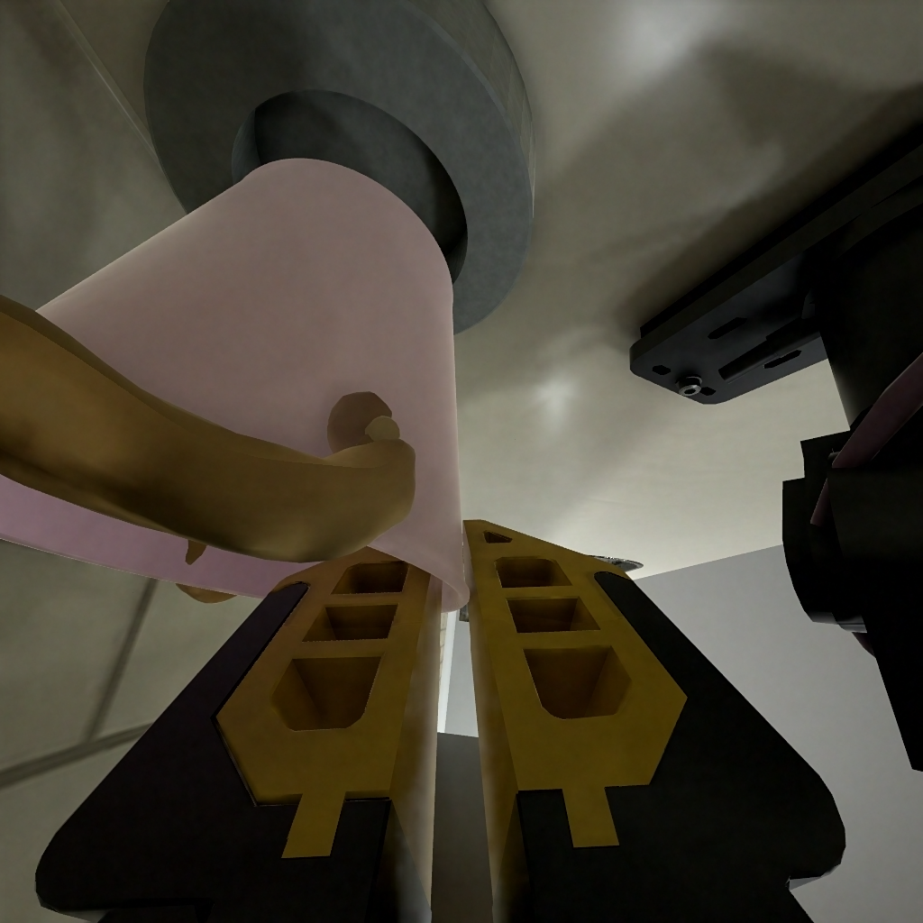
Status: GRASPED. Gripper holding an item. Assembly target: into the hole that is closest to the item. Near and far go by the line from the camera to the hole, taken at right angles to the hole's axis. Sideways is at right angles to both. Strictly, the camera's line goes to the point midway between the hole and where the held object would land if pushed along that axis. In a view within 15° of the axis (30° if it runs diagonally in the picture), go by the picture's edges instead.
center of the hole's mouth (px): [356, 231]
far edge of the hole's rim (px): [336, 302]
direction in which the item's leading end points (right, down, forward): [0.13, -0.87, 0.48]
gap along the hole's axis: 25.2 mm
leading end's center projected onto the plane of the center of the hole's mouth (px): [361, 229]
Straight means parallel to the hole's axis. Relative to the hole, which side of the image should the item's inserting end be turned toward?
Left
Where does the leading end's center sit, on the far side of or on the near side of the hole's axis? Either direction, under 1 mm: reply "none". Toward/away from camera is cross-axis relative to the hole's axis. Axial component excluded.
near side
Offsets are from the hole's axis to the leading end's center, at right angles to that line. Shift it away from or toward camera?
Away
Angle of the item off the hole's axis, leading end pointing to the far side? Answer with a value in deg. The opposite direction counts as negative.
6
